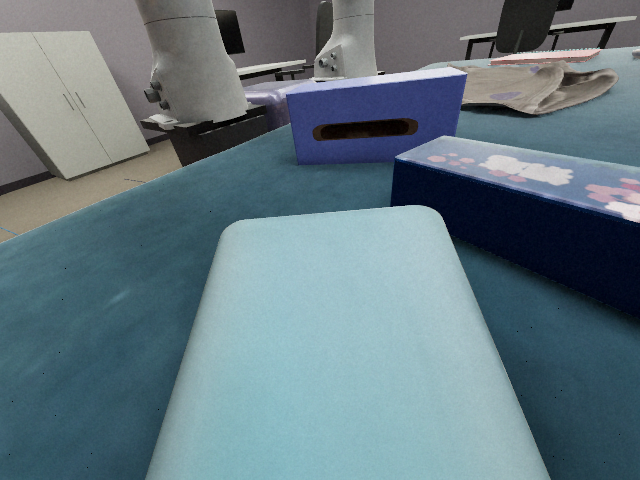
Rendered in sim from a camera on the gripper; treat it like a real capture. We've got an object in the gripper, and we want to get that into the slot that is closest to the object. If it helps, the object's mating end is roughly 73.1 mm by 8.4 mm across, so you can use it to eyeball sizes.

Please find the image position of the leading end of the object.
x=326, y=215
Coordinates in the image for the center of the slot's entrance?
x=362, y=129
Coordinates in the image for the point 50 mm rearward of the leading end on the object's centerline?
x=333, y=379
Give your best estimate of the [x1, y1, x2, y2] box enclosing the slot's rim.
[320, 120, 408, 139]
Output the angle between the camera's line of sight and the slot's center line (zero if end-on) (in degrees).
15°
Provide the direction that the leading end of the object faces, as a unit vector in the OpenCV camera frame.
[-0.02, -0.79, 0.62]
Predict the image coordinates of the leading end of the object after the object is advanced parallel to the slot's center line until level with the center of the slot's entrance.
x=358, y=111
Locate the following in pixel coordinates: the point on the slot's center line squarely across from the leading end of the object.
x=338, y=248
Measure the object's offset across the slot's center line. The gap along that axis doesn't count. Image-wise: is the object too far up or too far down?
Too far up
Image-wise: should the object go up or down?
Down
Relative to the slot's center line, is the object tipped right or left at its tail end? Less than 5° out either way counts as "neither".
Right
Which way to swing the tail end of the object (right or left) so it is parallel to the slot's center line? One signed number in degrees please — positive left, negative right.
11
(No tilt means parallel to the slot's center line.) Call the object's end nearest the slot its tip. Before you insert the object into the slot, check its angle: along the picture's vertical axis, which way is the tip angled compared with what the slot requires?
Up
